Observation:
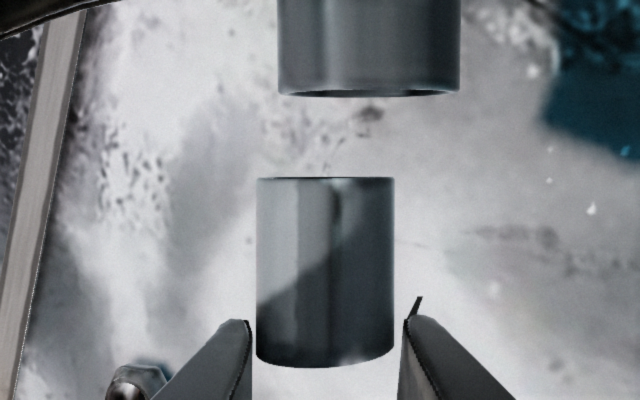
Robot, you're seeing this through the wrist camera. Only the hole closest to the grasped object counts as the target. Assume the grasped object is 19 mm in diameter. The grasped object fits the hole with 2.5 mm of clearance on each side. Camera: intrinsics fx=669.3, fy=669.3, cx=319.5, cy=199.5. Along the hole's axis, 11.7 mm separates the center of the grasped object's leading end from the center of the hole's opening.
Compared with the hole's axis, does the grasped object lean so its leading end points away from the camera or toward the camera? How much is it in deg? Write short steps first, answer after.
If it were straight, the grasped object would be seen about 94° from end-on
It's seen about 88° from end-on
Its back end leans 94 - 88 = 6° toward the camera, so its leading end points away from the camera
Answer: Away, 6°
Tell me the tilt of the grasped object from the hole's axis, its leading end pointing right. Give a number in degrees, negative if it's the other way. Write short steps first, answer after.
Leading end at x=325, y=175
20 mm back along its center line: x=324, y=320
If it were straight, that would be at x=325, y=316
The difference has a component of 0.1 px left
At about 7.16 px/mm, that's 0.1 / 7.16 = 0.0 mm
Its back end leans asin(0.0 / 20) = 0° that way
Answer: 0
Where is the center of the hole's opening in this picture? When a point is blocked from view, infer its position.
x=367, y=93
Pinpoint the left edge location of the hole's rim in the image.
x=289, y=93
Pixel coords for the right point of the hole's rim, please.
x=447, y=92
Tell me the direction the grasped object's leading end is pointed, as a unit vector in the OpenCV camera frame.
[0.00, -1.00, -0.01]
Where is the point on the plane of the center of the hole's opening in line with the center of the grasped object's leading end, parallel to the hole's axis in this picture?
x=324, y=89
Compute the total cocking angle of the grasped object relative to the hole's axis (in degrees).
6°
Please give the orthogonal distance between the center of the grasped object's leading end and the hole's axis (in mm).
14.0 mm
